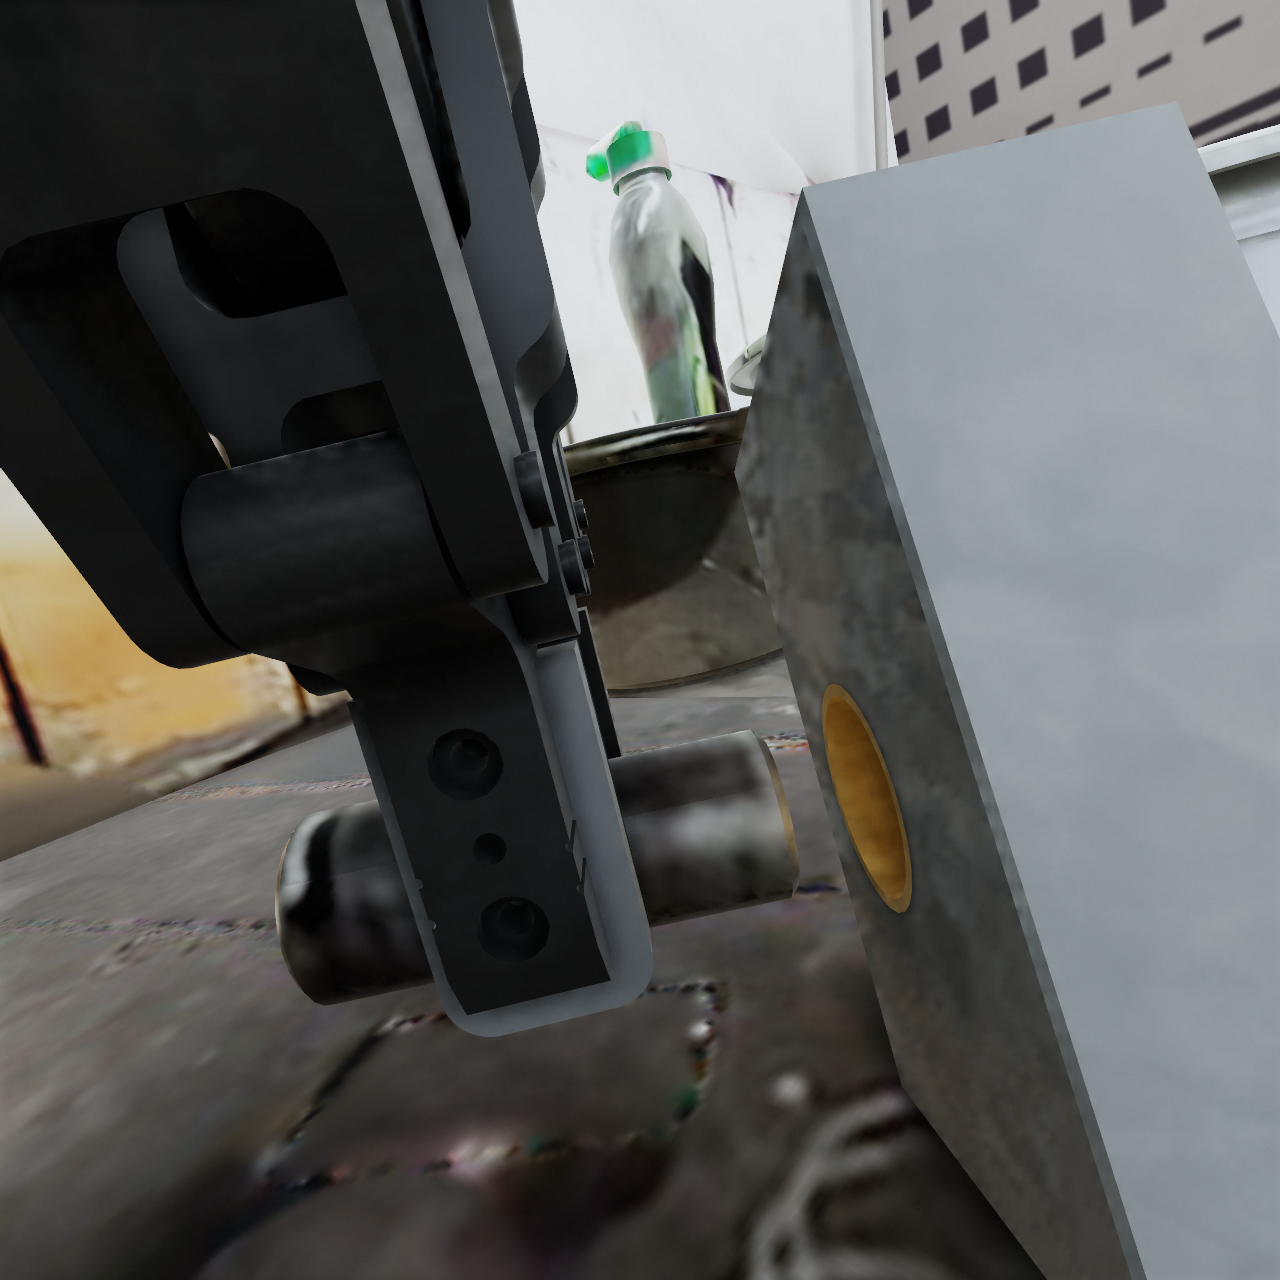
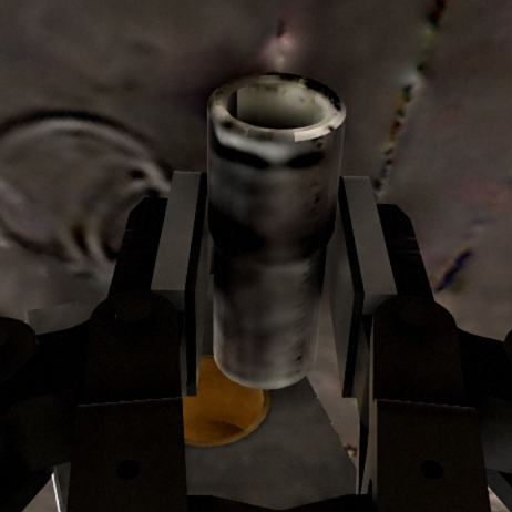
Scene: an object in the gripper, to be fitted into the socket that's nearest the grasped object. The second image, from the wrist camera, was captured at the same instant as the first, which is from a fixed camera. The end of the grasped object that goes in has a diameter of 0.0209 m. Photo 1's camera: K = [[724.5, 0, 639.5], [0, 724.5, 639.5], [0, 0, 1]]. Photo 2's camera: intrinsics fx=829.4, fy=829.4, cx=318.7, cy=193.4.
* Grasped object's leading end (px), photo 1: [777, 809]
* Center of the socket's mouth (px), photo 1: [861, 794]
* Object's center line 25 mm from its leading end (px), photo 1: [582, 850]
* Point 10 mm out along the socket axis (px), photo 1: [772, 815]
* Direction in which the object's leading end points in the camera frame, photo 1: [0.98, -0.20, 0.01]
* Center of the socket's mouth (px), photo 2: [209, 397]
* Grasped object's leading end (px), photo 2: [265, 354]
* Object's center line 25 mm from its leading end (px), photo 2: [269, 259]
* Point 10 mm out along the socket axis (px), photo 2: [208, 361]
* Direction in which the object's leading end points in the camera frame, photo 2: [-0.07, 0.82, 0.56]
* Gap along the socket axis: 7.7 mm
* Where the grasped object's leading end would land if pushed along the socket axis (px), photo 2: [263, 381]
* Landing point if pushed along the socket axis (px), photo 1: [837, 795]
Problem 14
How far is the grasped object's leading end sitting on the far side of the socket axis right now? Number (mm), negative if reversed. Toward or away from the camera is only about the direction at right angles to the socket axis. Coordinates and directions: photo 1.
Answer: 12.0
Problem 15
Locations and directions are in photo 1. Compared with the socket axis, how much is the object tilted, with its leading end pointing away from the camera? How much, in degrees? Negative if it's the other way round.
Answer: 0
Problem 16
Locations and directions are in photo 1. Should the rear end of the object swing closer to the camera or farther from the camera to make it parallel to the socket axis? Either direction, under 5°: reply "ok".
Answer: ok
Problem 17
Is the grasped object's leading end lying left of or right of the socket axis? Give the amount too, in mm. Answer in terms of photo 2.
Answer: 11.2 mm right
